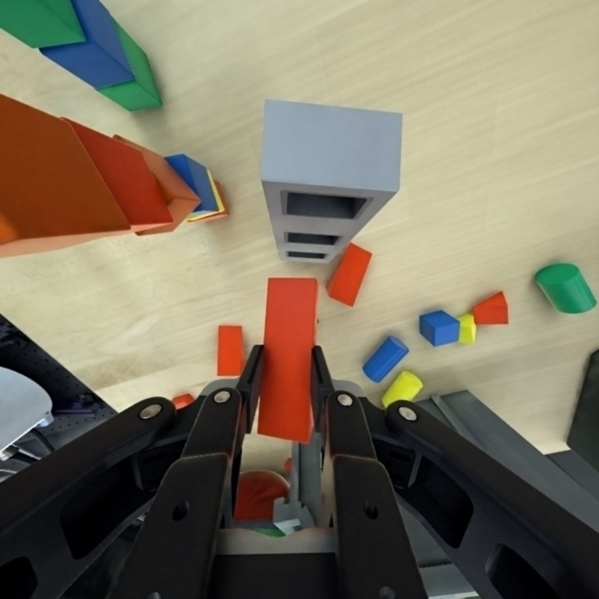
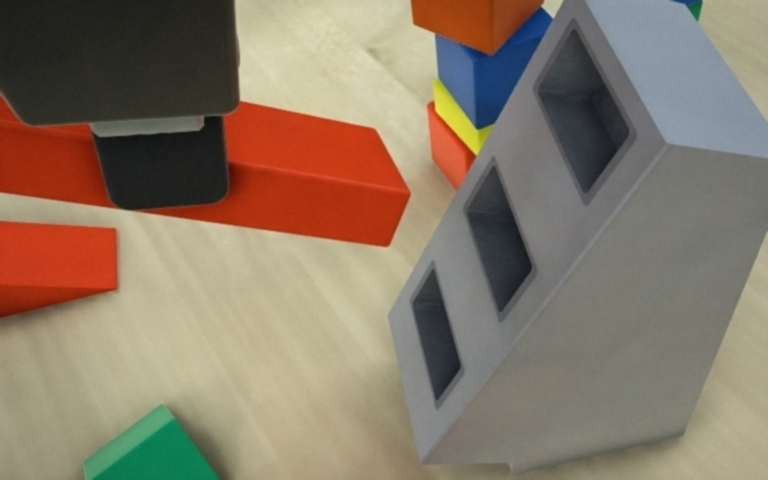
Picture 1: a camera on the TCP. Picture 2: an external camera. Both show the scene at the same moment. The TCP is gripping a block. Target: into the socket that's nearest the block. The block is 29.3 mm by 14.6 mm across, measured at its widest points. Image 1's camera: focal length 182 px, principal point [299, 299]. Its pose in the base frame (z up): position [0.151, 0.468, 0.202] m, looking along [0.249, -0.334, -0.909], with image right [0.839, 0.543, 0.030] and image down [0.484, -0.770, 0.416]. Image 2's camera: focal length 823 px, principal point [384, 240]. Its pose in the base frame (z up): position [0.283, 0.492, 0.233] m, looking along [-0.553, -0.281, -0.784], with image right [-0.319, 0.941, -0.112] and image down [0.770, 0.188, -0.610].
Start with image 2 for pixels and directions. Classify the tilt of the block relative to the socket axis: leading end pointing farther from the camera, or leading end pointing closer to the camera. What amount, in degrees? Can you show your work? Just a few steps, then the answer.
If it were straight, the block would be seen about 69° from end-on
It's seen about 67° from end-on
Its back end leans 69 - 67 = 2° closer to the camera, so its leading end points farther from the camera
So: Farther, 2 deg

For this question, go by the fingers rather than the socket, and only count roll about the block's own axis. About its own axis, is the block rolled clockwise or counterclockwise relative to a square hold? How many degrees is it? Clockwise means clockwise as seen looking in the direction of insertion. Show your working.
Across its leading end, its midline runs from [372, 212] to [394, 158]
Square in the fingers, that would run from [370, 207] to [396, 163]
So it's rolled about 15° counterclockwise
So: Counterclockwise, 15 deg

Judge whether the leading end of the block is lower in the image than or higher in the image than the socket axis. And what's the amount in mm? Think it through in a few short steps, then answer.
Leading end at [383, 186], socket at [496, 237]
Gap along the axis ≈ 27.2 mm
Pushed straight in, it lands at [489, 197]
Its miss has a component of 39.0 px up in the image
Scale that way ≈ 4.27 px/mm
Offset = 39.0 / 4.27 = 9.1 mm
So: Higher, 9.1 mm

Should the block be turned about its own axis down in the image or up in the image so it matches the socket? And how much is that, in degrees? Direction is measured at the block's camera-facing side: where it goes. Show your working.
Across its leading end, its midline runs from [372, 212] to [394, 158]
Matched to the socket, that would run from [370, 207] to [396, 163]
So it's rolled about 15° up in the image
So: Down, 15 deg

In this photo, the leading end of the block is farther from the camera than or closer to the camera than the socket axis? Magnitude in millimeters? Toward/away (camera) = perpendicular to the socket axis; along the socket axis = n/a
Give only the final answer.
Farther, 5.4 mm

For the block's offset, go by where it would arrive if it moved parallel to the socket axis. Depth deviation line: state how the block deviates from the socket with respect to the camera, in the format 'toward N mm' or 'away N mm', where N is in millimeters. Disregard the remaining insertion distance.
away 5.4 mm

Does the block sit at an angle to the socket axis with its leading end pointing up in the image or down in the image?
Down

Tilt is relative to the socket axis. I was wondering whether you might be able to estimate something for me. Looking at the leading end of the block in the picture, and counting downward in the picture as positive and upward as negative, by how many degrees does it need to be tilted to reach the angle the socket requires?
-3°

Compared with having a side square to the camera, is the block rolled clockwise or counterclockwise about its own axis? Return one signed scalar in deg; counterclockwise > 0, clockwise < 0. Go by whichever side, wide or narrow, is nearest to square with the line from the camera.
-28
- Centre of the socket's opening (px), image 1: [312, 239]
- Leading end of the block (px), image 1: [294, 280]
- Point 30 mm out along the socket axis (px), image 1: [310, 285]
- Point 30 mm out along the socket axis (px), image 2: [375, 226]
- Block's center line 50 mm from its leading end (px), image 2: [157, 146]
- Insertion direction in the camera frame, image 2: [0.93, 0.08, 0.36]
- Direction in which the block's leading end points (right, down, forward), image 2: [0.90, 0.13, 0.41]
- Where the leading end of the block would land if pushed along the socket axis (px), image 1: [296, 236]
